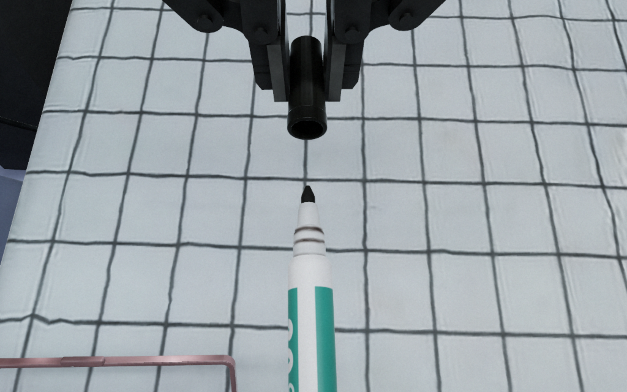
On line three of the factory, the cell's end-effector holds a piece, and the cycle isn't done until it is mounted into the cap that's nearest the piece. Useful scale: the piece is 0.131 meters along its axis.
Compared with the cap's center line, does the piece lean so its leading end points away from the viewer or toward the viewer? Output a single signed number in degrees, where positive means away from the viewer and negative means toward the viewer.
-4
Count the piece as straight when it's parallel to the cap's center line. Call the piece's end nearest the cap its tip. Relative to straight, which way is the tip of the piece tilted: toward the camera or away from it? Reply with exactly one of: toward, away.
toward
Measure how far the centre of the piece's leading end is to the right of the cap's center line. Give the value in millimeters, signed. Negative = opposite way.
0
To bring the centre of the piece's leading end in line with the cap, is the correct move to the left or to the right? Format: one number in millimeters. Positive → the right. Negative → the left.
0
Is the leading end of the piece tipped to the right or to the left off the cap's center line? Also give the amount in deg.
1 degree left
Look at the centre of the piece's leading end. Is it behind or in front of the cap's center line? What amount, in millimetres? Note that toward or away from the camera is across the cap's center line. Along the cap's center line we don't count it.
4 mm behind
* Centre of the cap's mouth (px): (307, 129)
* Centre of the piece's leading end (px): (307, 185)
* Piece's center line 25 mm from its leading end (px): (309, 248)
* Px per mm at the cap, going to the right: 2.5
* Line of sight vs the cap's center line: 56 degrees
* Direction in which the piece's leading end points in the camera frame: [-0.03, -0.93, 0.37]
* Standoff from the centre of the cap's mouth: 23 mm
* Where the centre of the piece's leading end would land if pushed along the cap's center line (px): (307, 135)
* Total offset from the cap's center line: 4 mm
